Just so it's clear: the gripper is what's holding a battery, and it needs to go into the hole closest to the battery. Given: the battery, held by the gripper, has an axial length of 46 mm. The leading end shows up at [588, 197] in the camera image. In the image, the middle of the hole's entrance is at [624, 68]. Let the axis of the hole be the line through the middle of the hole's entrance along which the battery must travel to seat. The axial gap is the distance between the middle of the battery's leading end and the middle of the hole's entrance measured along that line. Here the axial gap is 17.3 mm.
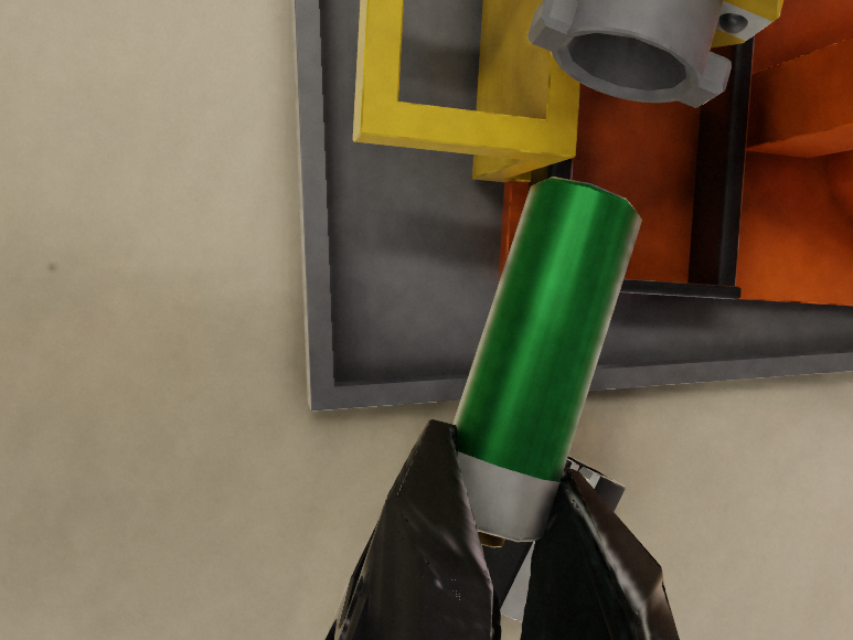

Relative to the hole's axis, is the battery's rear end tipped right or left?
Left
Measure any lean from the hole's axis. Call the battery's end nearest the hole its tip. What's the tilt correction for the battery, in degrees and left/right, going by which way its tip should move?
2° left
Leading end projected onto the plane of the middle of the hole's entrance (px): [622, 74]
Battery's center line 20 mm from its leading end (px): [541, 342]
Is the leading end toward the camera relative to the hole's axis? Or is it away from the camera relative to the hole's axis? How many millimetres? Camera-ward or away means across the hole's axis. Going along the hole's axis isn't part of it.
Away, 1.9 mm
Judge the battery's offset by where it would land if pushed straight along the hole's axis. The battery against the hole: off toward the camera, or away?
away
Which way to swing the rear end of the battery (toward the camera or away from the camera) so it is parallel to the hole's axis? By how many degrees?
Toward, 1°
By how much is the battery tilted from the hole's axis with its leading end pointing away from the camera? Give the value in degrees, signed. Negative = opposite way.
-1
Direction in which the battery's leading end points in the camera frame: [0.31, -0.95, 0.09]
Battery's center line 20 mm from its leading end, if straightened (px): [546, 344]
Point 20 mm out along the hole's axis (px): [582, 213]
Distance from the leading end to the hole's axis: 1.9 mm
